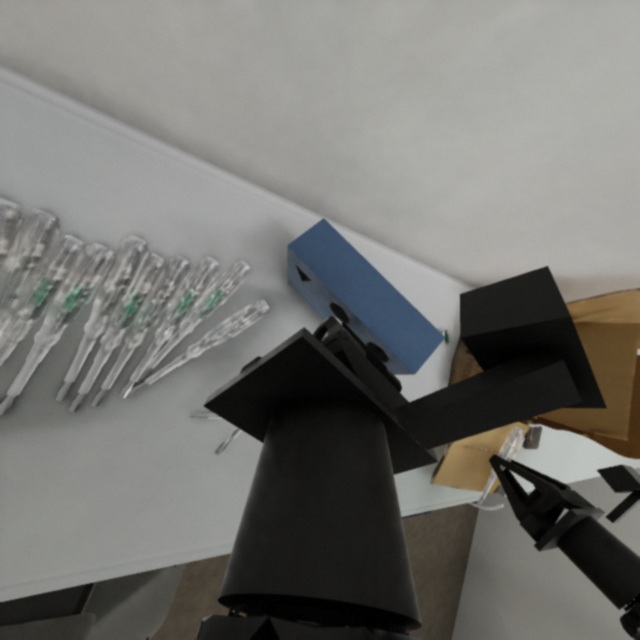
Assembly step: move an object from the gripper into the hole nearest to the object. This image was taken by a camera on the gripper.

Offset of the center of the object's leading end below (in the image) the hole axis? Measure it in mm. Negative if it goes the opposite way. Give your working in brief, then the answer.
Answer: Leading end at [337, 319], hole at [339, 313]
Gap along the axis ≈ 5.5 mm
Pushed straight in, it lands at [341, 315]
Its miss has a component of 3.5 px toward the bottom of the picture
Scale that way ≈ 1.13 px/mm
Offset = 3.5 / 1.13 = 3.1 mm
=> 3.1
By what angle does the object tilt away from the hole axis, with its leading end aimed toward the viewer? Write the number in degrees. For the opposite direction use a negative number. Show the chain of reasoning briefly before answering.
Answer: If it were straight, the object would be seen about 71° from end-on
It's seen about 80° from end-on
Its tail end leans 80 - 71 = 9° away from the viewer, so its leading end points toward the viewer
=> 9
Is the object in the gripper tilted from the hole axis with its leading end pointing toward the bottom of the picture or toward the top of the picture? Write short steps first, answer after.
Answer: Leading end at [337, 319]
50 mm back along its center line: [298, 362]
If it were straight, that would be at [295, 359]
The difference has a component of 4.5 px toward the bottom of the picture
At about 1.2 px/mm, that's 4.5 / 1.2 = 3.8 mm
Its tail end leans asin(3.8 / 50) = 4° that way, so its leading end points toward the top of the picture
=> up
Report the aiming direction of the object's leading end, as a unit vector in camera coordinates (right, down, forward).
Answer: [0.67, -0.73, 0.12]
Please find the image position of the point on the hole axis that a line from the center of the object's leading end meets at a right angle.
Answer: [335, 317]
